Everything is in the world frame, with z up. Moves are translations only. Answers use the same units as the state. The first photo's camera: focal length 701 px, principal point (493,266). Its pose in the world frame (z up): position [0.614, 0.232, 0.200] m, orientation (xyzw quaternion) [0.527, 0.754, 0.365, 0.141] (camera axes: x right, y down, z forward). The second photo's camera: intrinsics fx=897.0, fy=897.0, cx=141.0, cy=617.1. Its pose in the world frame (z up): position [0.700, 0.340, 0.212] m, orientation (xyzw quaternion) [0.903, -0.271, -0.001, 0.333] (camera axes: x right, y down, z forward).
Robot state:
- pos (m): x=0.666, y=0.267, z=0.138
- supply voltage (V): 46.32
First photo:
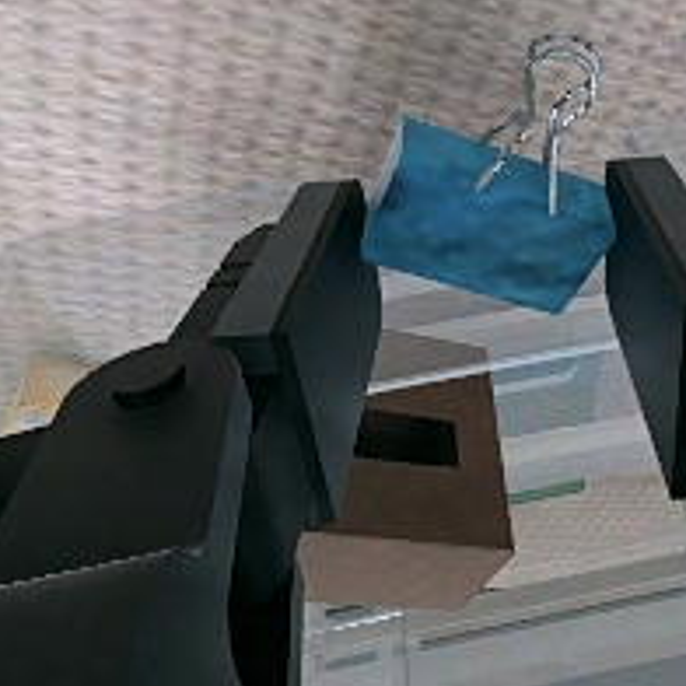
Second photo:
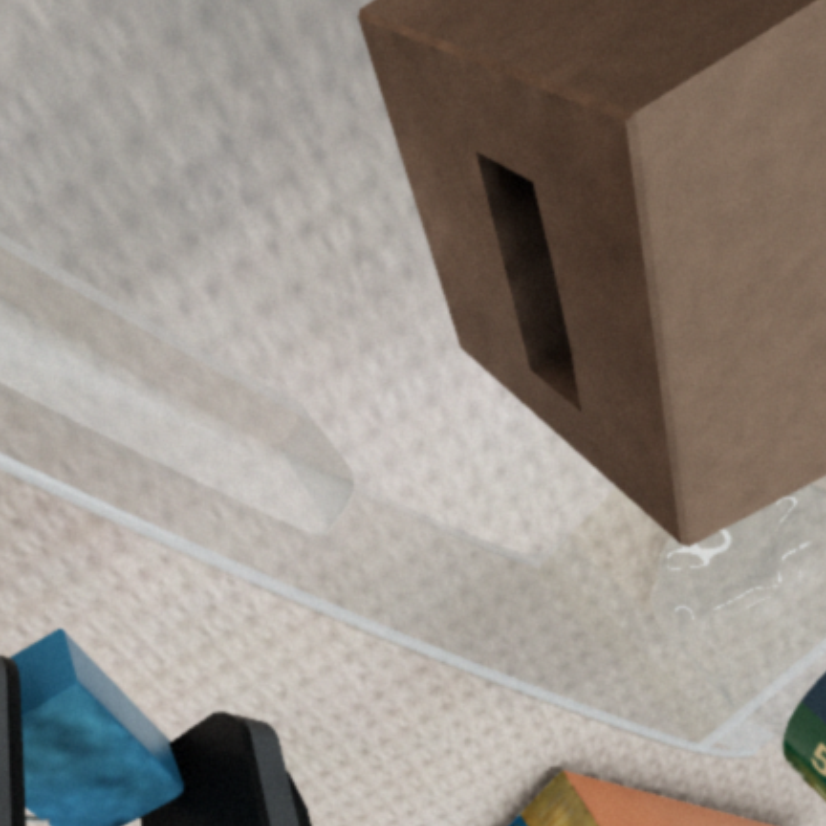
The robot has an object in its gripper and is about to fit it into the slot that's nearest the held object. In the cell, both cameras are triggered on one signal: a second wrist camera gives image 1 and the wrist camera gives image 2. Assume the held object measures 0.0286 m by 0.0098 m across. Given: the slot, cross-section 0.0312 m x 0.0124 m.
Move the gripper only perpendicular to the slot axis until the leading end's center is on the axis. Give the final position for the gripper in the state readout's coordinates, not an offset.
x=0.666, y=0.280, z=0.122

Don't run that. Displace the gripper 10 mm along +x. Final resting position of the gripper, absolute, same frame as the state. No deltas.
x=0.676, y=0.267, z=0.138
